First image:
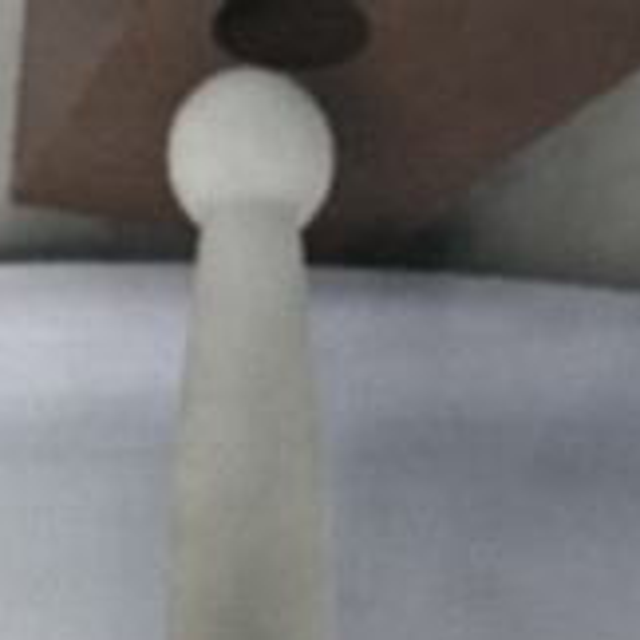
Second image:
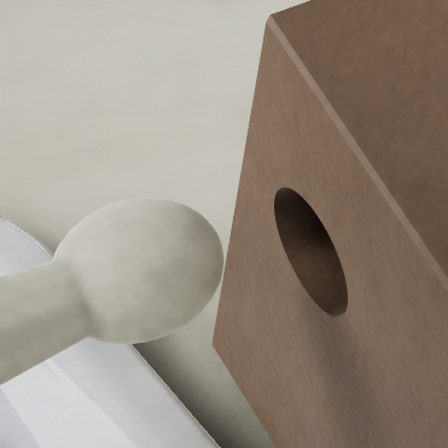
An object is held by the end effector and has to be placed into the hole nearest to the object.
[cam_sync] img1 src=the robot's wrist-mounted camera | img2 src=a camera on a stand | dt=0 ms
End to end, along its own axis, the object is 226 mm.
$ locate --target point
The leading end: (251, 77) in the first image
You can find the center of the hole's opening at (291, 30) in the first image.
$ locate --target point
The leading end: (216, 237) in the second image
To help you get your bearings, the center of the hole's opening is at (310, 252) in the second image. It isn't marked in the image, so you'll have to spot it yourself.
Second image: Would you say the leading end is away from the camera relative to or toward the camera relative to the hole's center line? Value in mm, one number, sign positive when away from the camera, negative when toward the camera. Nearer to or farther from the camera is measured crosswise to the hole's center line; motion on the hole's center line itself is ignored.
+0.2
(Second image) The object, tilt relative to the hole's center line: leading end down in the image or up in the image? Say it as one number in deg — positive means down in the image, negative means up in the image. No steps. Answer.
0
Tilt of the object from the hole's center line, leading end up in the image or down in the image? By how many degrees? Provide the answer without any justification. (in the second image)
0°
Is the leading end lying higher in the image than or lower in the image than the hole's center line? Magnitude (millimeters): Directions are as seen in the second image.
5.6 mm higher
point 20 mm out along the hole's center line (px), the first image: (290, 190)
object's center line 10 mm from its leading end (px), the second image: (132, 272)
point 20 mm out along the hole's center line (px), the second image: (145, 323)
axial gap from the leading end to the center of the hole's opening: 9.0 mm
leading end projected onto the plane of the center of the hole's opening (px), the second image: (289, 206)
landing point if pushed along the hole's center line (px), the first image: (252, 7)
